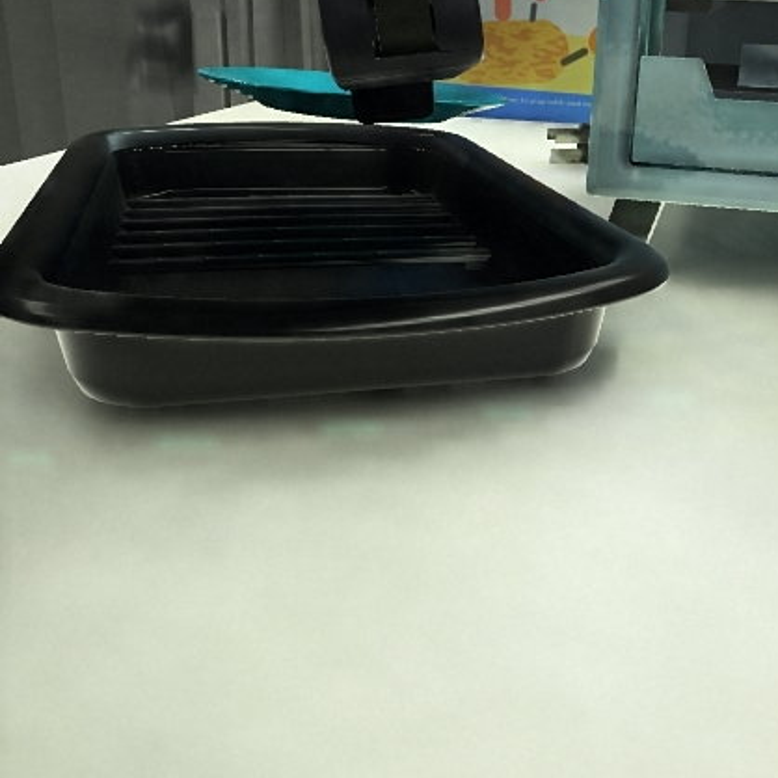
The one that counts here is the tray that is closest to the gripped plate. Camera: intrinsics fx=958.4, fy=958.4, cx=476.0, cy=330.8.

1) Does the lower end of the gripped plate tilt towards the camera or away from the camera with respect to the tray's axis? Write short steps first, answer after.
If it were straight, the gripped plate would be seen about 83° from end-on
It's seen about 85° from end-on
Its top leans 85 - 83 = 2° away from the camera, so its lower end points towards the camera
Final answer: towards

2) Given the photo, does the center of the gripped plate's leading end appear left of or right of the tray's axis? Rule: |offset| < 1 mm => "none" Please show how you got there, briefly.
Lower end at (354, 111), tray at (308, 181)
Gap along the axis ≈ 18.5 mm
Pushed straight in, it lands at (355, 167)
Its miss has a component of 47.1 px right
Scale that way ≈ 3.16 px/mm
Offset = 47.1 / 3.16 = 14.9 mm
Final answer: right
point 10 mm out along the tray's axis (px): (307, 148)
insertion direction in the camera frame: [-0.03, 0.94, 0.34]
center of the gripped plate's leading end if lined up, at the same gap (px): (306, 120)
